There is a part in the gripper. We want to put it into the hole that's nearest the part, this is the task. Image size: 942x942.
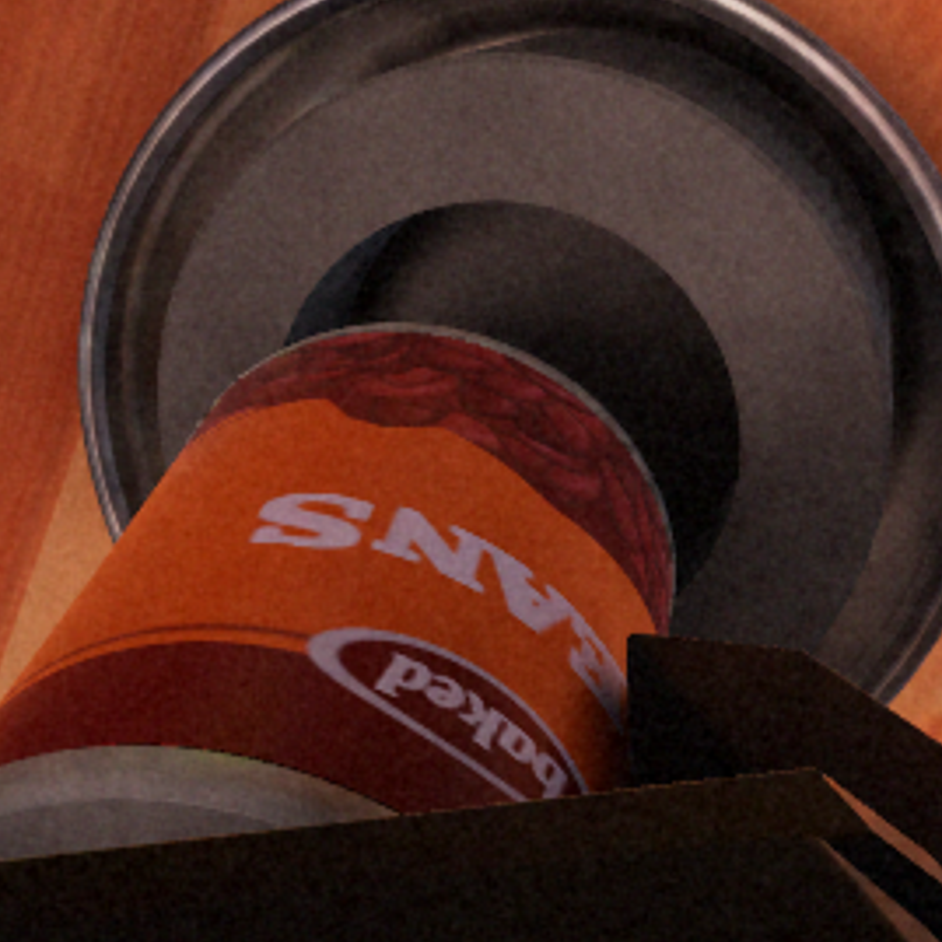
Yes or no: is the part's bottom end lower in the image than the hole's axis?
Yes

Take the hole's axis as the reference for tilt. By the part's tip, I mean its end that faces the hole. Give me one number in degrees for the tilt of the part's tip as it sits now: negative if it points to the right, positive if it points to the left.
+6°

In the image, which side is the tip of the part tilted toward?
Left

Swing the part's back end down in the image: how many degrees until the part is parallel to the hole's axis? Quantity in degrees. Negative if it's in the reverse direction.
-7
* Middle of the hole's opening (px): (493, 440)
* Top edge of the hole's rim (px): (504, 200)
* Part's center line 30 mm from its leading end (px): (338, 765)
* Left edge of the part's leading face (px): (172, 541)
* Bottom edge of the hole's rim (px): (484, 656)
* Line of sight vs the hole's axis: 21°
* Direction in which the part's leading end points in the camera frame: [0.24, -0.45, 0.86]
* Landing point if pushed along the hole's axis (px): (462, 498)
